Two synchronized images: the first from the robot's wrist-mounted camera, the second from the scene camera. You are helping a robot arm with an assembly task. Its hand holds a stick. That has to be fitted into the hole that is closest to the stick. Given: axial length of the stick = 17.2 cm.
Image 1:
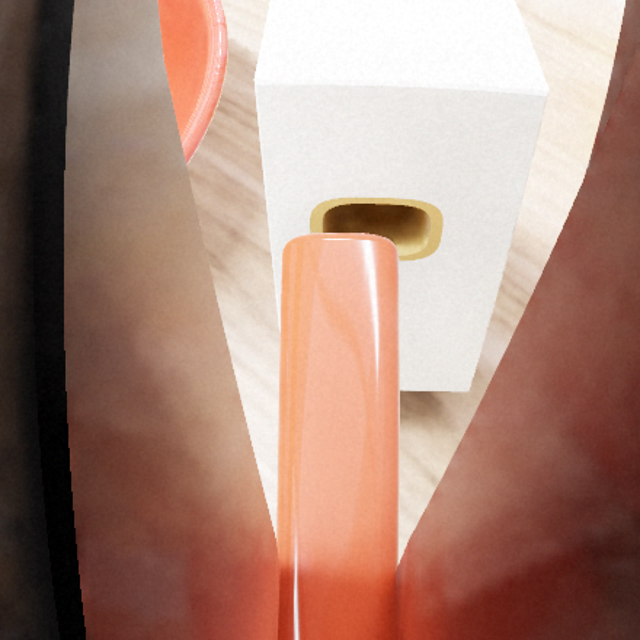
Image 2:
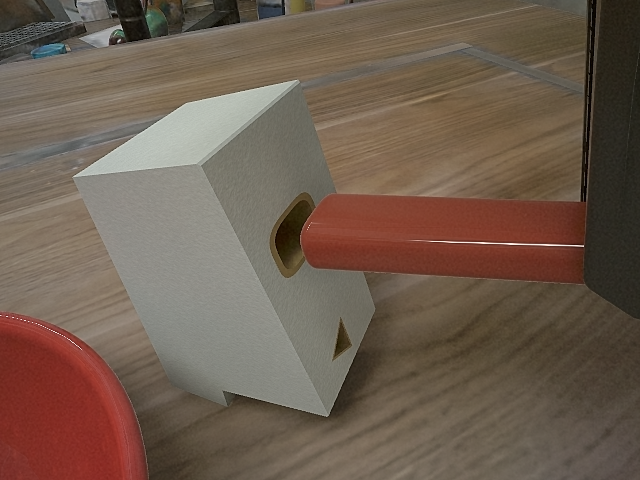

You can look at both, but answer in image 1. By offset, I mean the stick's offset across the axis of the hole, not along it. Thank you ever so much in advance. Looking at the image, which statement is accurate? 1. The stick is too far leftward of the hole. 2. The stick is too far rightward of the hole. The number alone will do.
1

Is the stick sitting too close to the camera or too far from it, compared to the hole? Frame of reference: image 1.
Too close

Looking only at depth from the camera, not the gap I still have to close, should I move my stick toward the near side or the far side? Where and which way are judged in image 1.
Toward the far side.

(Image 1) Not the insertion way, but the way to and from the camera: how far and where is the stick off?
7 mm too close to the camera

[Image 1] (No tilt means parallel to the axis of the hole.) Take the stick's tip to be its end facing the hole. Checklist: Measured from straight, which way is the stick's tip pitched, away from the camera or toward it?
The tip is pitched 4° toward the camera.
